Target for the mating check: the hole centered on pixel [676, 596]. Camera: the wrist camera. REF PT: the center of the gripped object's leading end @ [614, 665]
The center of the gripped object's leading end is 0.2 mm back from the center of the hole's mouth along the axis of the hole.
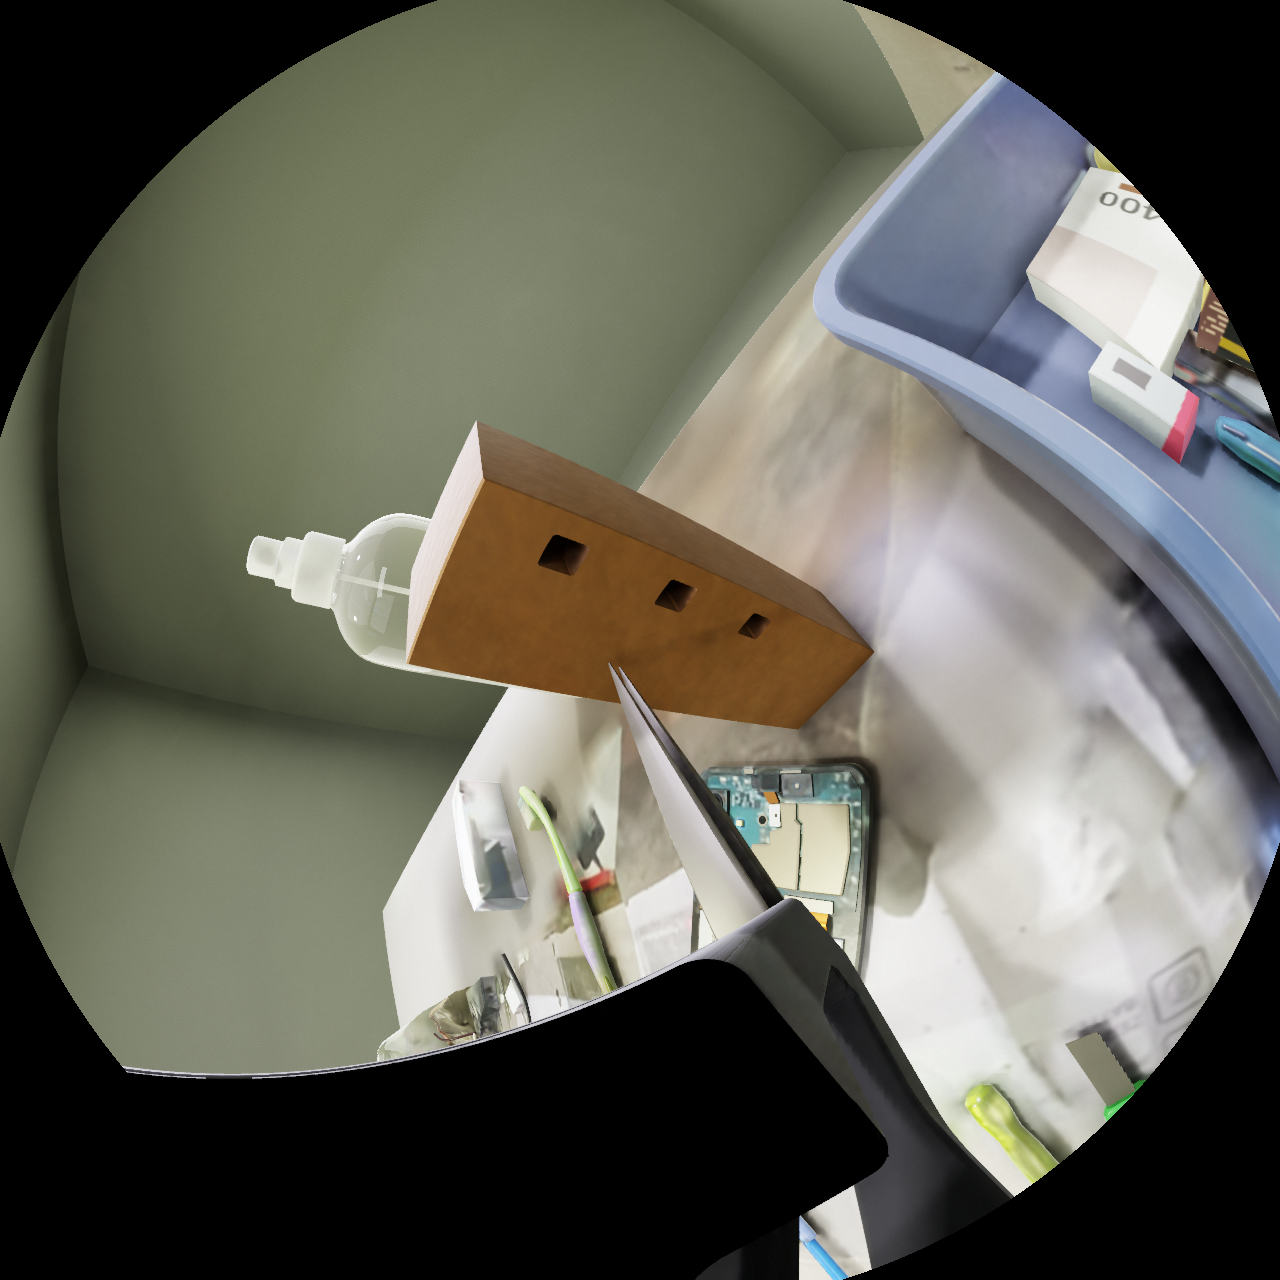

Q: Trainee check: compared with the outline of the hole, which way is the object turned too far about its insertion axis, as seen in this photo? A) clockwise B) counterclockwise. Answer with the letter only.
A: A

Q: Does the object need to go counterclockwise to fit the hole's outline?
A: Yes

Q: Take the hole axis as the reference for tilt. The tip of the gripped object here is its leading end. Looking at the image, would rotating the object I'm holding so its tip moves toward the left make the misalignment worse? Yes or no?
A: Yes

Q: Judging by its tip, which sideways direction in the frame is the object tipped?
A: Left

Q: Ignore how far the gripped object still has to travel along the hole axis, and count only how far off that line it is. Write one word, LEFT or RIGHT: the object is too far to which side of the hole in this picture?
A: LEFT

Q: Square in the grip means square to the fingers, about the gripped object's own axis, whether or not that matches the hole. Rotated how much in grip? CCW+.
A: +7°

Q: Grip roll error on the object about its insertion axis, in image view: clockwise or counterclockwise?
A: counterclockwise

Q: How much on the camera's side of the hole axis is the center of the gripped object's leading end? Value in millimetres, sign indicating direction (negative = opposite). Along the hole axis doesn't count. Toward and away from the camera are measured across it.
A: -9

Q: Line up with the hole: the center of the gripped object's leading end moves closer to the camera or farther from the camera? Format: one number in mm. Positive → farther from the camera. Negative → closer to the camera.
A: -9

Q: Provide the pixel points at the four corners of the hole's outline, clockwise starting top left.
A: [671, 578], [698, 589], [680, 613], [652, 603]

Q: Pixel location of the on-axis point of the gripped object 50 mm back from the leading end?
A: [733, 888]

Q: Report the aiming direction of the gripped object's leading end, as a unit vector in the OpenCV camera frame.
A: [-0.38, -0.63, 0.68]

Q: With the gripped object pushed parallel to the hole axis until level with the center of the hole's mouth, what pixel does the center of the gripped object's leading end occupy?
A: [614, 664]

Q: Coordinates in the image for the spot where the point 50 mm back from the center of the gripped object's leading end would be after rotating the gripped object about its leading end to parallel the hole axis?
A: [716, 898]

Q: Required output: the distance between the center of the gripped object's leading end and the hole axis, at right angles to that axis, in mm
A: 19 mm
